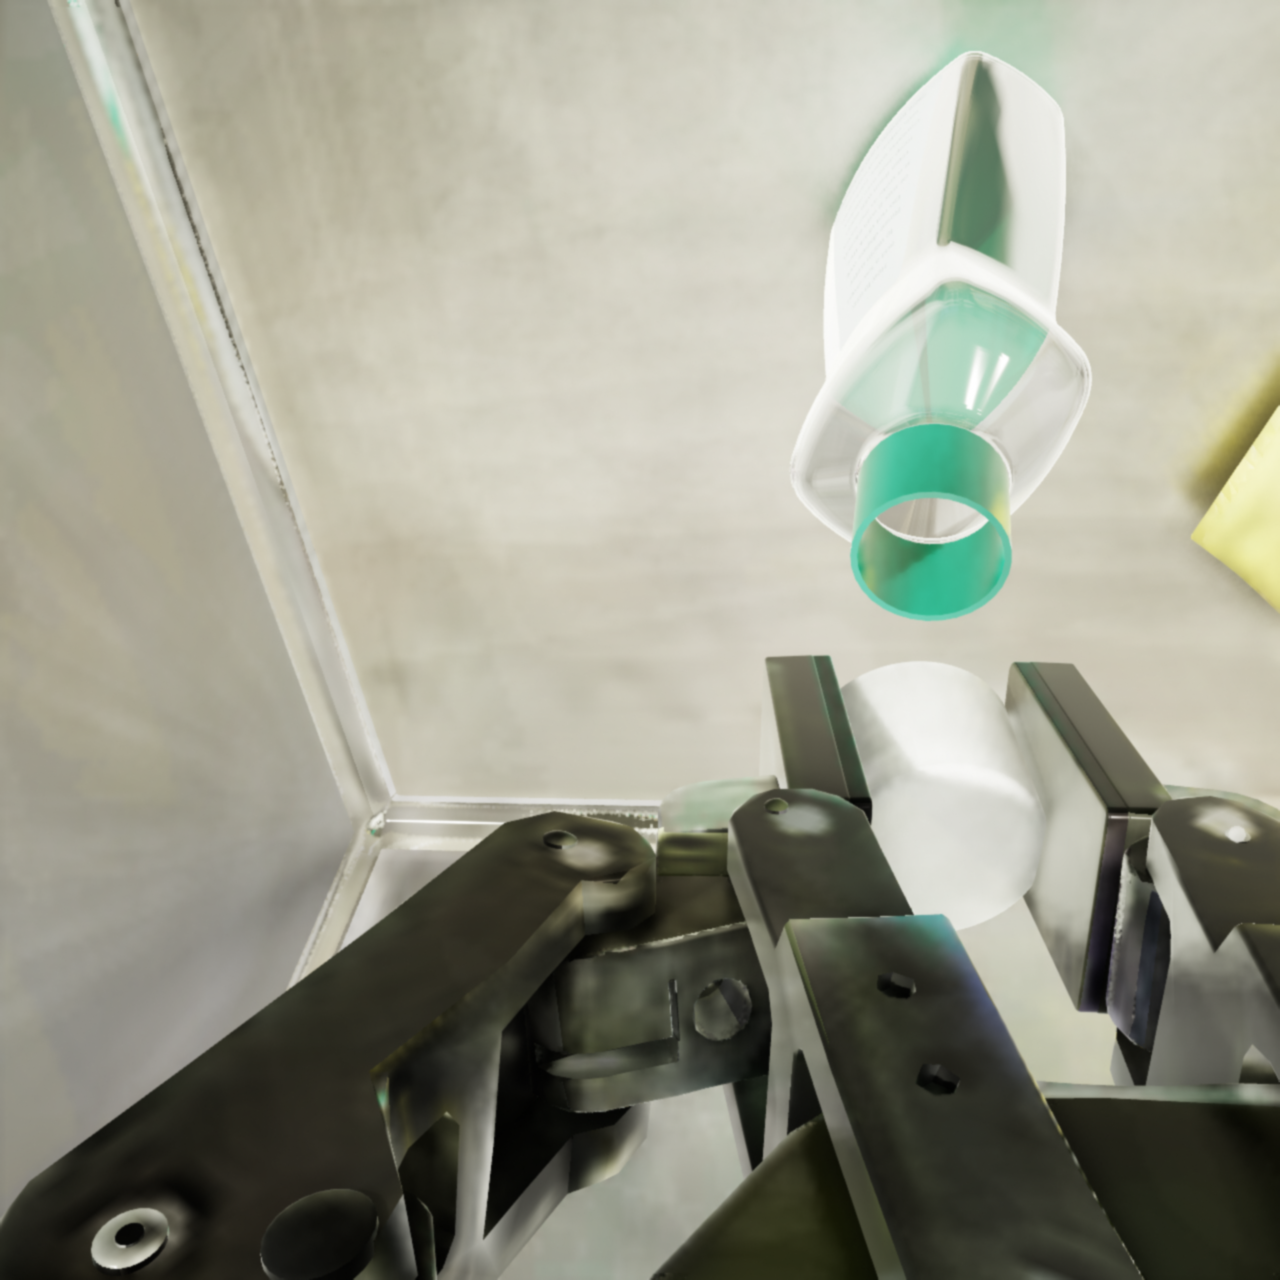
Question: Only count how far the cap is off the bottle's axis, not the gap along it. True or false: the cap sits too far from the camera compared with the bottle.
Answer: True
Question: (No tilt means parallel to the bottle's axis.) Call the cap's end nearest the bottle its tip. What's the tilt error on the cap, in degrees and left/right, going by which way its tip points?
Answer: 11.1° left
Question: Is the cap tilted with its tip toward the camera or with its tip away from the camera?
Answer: It's tilted 5.7° with its tip away from the camera.
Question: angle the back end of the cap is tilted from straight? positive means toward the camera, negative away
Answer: +5.7°
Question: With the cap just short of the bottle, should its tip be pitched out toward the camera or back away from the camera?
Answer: Out toward the camera
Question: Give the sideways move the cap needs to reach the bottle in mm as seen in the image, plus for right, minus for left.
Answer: +2 mm
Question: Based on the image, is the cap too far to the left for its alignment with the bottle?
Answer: Yes
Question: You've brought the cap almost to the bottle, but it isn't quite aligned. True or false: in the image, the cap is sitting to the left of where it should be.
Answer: True
